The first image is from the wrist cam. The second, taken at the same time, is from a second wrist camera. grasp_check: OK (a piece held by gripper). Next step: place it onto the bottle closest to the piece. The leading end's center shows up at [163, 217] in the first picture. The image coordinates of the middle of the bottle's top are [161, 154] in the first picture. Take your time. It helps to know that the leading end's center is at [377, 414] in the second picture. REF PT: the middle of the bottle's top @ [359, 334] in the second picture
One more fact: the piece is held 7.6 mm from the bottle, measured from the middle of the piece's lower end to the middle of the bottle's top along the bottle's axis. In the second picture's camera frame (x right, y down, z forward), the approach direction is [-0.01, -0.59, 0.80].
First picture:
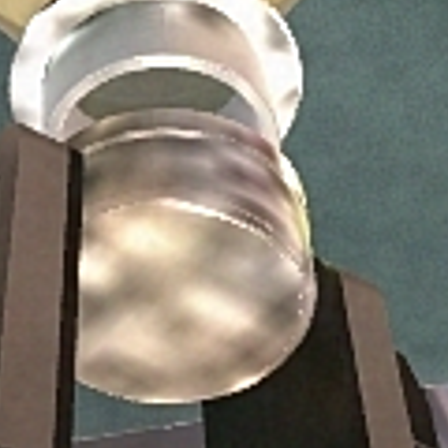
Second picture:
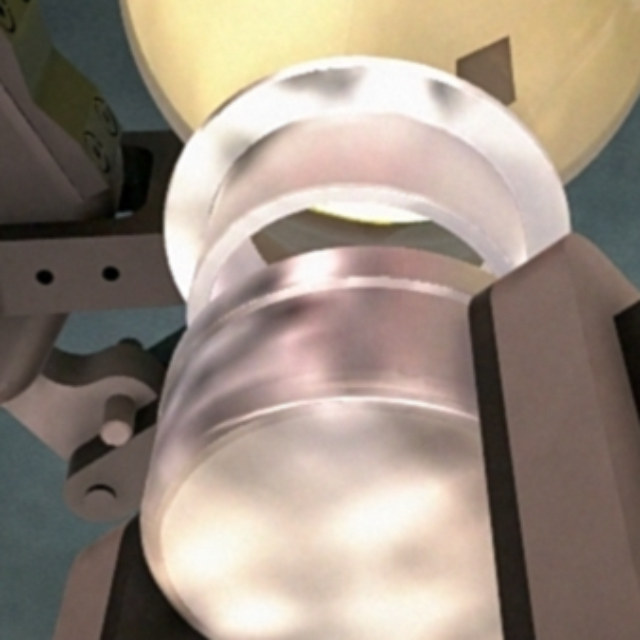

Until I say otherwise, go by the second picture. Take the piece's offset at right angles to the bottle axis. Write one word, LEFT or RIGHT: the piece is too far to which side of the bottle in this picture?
RIGHT

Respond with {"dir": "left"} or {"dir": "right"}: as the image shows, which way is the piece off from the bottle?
{"dir": "right"}

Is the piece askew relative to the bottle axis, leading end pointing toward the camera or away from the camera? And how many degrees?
Toward, 1°

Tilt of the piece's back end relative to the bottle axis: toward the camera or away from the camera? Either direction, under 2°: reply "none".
none

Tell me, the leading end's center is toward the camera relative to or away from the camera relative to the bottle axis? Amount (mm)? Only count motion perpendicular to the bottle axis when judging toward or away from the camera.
Away, 0.6 mm
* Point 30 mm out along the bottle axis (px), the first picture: [184, 379]
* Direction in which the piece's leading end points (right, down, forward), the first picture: [0.04, -0.52, 0.85]
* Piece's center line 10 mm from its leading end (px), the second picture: [371, 529]
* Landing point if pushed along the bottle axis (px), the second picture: [381, 343]
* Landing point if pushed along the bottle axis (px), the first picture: [158, 167]
